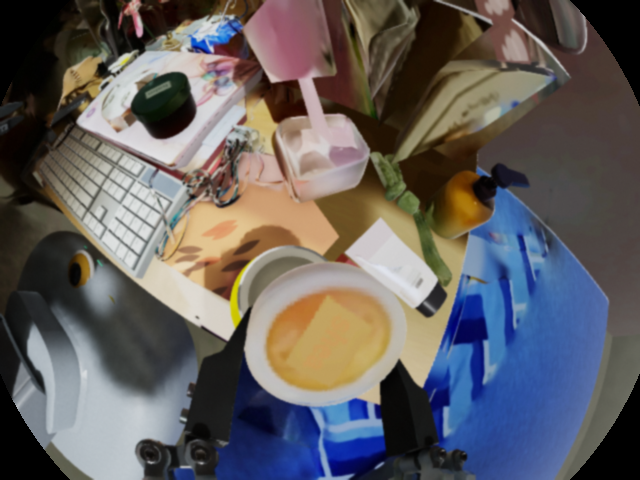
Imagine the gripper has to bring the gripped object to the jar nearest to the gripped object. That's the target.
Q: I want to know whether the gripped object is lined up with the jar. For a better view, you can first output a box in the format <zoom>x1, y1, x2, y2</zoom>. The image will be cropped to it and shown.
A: <zoom>170, 170, 480, 480</zoom>
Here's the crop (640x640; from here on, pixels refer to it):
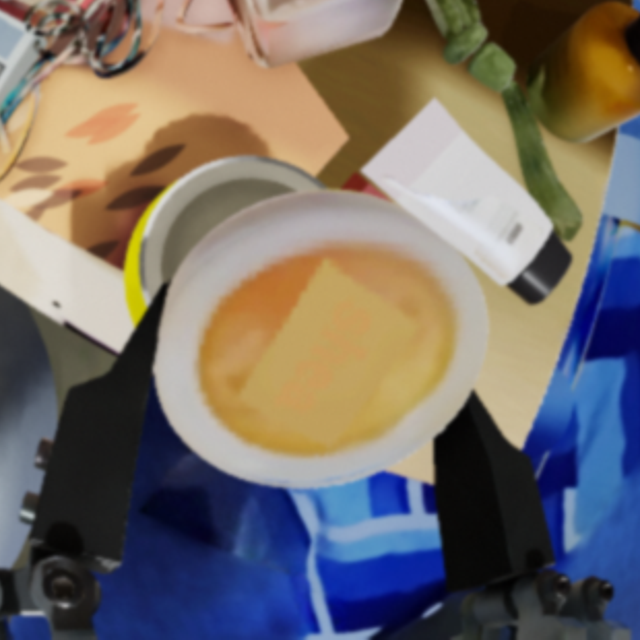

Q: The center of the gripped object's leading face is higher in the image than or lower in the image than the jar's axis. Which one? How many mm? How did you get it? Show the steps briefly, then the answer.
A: Lower end at (317, 337), jar at (249, 265)
Gap along the axis ≈ 24.8 mm
Pushed straight on, it lands at (307, 327)
Its miss has a component of 61.5 px down in the image
Scale that way ≈ 3.63 px/mm
Offset = 61.5 / 3.63 = 16.9 mm
Final answer: Lower, 16.9 mm

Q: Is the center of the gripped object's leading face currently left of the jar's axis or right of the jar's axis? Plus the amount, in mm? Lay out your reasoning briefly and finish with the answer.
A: Lower end at (317, 337), jar at (249, 265)
Gap along the axis ≈ 24.8 mm
Pushed straight on, it lands at (307, 327)
Its miss has a component of 58.8 px right
Scale that way ≈ 3.69 px/mm
Offset = 58.8 / 3.69 = 15.9 mm
Final answer: Right, 15.9 mm

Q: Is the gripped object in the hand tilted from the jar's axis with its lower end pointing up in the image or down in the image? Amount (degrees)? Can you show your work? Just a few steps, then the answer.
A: Lower end at (317, 337)
10 mm back along its center line: (327, 362)
If it were straight, that would be at (322, 342)
The difference has a component of 20.4 px down in the image
At about 4.72 px/mm, that's 20.4 / 4.72 = 4.3 mm
Its upper end leans asin(4.3 / 10) = 25° that way, so its lower end points up in the image
Final answer: Up, 25°

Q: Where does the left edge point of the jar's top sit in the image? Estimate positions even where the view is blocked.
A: (137, 260)

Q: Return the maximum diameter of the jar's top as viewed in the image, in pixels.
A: 224 px

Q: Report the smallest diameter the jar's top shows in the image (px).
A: 218 px

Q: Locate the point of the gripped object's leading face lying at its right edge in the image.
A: (457, 322)

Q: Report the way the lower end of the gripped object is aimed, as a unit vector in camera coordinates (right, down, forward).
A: [-0.18, -0.17, 0.97]

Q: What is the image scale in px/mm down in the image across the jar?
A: 3.6

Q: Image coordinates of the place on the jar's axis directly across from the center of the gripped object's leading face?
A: (246, 261)

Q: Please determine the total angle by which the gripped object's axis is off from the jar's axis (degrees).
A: 26°
